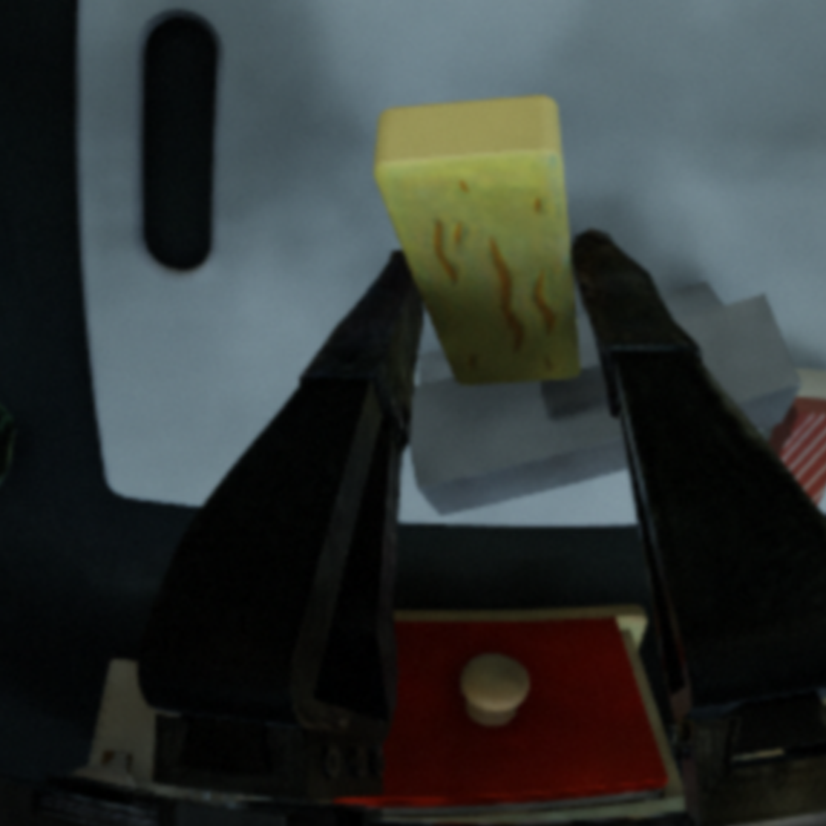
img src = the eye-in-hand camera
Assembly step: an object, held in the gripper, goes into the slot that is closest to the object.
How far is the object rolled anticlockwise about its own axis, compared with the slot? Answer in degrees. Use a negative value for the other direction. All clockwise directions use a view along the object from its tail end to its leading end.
-11
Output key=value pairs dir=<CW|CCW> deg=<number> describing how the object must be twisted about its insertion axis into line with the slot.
dir=CCW deg=11
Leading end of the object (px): (518, 360)
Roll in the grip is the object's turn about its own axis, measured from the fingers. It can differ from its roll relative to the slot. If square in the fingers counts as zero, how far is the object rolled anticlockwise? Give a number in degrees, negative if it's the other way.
1
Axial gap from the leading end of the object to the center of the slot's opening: 32 mm
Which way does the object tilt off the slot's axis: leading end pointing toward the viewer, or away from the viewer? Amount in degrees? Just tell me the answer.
Toward, 1 degree
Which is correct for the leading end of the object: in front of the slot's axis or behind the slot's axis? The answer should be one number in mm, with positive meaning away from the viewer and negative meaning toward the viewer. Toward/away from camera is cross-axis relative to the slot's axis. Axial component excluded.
-4
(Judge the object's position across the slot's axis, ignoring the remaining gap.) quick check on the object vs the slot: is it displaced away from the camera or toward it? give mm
toward the camera, 4 mm
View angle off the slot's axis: 21 degrees
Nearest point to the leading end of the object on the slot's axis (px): (592, 331)
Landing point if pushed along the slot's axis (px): (531, 412)
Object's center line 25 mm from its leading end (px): (504, 305)
